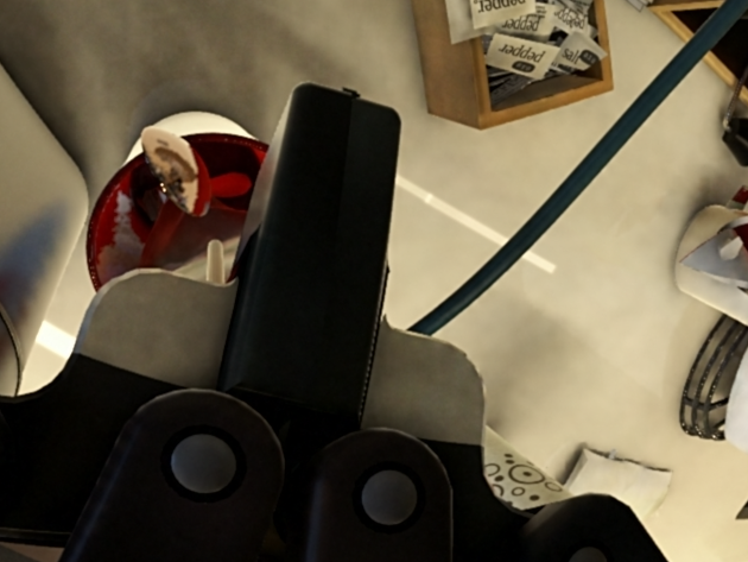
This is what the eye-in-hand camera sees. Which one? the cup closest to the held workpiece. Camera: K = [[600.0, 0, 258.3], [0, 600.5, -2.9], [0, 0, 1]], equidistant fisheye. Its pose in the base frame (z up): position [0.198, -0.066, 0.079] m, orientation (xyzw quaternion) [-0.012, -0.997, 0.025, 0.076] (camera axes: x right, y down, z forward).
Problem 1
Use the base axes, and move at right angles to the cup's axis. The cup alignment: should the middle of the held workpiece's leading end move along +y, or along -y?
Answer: +y
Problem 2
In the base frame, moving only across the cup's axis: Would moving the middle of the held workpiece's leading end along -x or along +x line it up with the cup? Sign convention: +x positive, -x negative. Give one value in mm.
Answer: 0.5
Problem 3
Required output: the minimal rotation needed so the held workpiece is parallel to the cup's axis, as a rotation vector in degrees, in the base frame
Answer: [-9, -4, 0]
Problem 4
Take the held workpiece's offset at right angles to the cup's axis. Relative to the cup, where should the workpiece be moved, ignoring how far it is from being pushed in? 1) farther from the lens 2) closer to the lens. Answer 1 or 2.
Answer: 1
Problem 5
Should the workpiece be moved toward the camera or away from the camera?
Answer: away from the camera
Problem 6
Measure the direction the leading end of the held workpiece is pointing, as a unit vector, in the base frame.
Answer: [-0.07, 0.15, -0.99]
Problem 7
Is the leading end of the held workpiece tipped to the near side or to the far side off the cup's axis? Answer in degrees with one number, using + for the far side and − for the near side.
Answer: 9
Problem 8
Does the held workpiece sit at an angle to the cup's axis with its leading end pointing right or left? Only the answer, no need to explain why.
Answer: right
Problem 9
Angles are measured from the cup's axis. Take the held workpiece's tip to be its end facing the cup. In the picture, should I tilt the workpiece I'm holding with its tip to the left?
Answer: Yes
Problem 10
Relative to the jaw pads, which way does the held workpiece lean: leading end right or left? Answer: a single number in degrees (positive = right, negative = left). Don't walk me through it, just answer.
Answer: -2
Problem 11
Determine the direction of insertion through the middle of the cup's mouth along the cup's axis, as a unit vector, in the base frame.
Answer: [0.00, 0.00, -1.00]
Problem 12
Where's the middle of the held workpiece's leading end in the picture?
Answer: (215, 245)
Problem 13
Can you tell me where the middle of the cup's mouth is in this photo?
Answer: (213, 255)
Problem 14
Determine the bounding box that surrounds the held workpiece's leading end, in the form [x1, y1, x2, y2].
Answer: [208, 239, 222, 252]
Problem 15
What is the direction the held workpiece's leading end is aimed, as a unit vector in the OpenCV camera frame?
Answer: [-0.07, 0.20, 0.98]
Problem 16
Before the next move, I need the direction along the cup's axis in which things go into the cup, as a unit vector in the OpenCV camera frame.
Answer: [-0.15, 0.05, 0.99]
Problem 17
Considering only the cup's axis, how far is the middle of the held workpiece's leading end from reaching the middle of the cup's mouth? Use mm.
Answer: 7.0 mm
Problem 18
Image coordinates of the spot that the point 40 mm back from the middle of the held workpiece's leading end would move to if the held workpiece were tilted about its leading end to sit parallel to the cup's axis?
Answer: (227, 294)
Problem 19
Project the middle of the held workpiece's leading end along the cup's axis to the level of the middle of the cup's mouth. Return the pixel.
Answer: (213, 238)
